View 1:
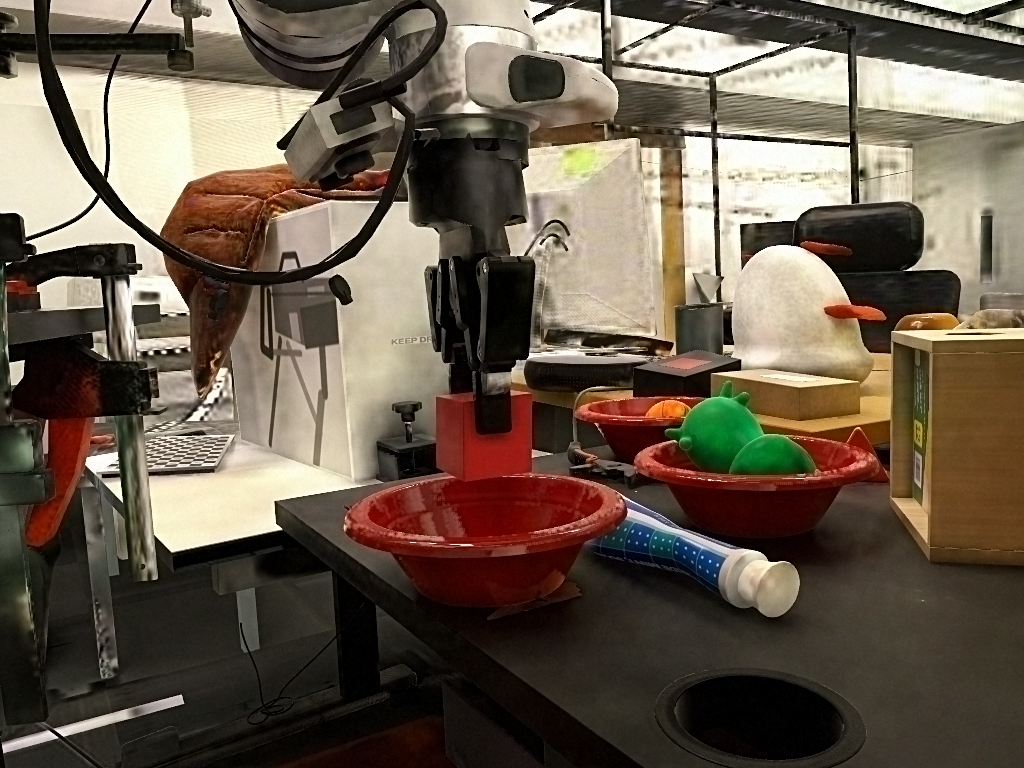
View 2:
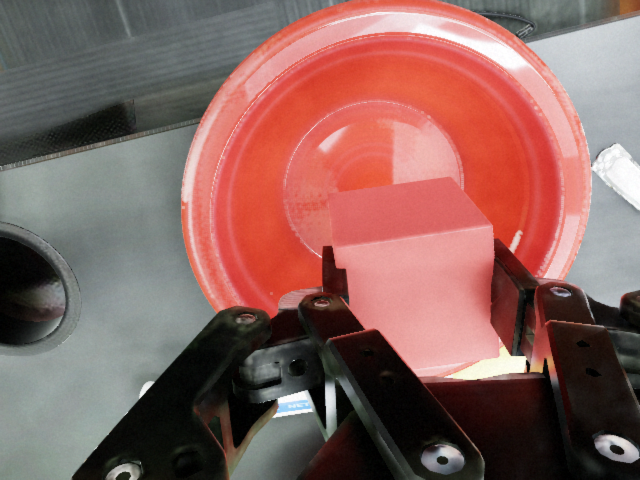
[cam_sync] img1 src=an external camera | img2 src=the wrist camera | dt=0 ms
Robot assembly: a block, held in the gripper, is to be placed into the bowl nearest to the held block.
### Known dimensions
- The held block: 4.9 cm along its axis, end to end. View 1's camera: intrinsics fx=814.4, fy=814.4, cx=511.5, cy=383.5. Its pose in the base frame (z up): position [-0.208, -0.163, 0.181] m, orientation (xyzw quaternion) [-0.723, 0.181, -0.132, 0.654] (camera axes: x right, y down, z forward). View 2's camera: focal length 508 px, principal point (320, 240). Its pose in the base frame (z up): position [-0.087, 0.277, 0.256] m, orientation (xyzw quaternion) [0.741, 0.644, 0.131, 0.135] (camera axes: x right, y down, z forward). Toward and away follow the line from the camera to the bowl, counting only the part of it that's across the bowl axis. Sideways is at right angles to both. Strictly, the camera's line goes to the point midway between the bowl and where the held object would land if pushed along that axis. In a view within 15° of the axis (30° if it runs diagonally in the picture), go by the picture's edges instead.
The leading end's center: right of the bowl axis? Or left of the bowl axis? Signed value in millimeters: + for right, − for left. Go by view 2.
0.9
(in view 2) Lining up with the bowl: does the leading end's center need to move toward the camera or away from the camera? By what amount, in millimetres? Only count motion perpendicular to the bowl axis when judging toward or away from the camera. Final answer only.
0.7 mm away
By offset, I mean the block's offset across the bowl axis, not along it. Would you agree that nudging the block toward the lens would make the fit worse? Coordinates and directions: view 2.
Yes
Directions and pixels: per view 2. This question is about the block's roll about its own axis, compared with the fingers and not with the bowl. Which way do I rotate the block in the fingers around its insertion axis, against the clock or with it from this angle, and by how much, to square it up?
With the clock, 6°
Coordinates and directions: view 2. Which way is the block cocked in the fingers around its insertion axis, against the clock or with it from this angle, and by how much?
Against the clock, 6°
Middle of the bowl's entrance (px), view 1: (486, 502)
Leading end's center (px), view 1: (483, 470)
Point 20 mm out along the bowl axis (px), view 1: (485, 470)
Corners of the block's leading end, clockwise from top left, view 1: (435, 467), (500, 459), (533, 472), (464, 482)
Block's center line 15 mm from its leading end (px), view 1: (482, 446)
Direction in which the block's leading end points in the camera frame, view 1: [0.04, 0.99, 0.11]
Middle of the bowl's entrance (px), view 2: (387, 225)
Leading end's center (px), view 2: (396, 240)
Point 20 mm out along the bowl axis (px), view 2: (394, 242)
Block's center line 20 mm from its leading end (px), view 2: (404, 262)
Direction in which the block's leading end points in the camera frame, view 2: [-0.01, -0.38, 0.93]
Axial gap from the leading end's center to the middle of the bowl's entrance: 20.5 mm
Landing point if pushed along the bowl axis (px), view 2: (388, 223)
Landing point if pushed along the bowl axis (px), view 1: (484, 502)
